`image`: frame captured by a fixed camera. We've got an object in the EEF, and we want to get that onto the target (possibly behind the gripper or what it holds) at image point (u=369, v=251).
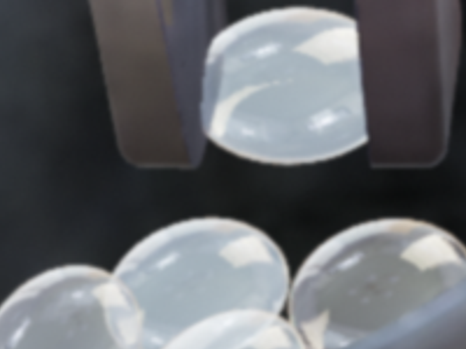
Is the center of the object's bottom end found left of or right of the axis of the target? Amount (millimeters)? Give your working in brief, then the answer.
Bottom at (298, 117), target at (369, 251)
Gap along the axis ≈ 17.3 mm
Pushed straight on, it lands at (344, 261)
Its miss has a component of 26.5 px left
Scale that way ≈ 10.32 px/mm
Offset = 26.5 / 10.32 = 2.6 mm
Answer: Left, 2.6 mm
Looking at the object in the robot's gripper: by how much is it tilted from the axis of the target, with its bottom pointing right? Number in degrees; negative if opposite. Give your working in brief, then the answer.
Bottom at (298, 117)
10 mm back along its center line: (288, 25)
If it were straight, that would be at (268, 27)
The difference has a component of 19.3 px right
At about 11.27 px/mm, that's 19.3 / 11.27 = 1.7 mm
Its back end leans asin(1.7 / 10) = 10° that way, so its bottom points left
Answer: -10
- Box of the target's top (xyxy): [312, 214, 425, 290]
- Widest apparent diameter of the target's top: 117 px
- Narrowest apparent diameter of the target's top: 70 px
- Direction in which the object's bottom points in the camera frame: [0.02, 0.77, 0.64]
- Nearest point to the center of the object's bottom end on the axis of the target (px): (324, 108)
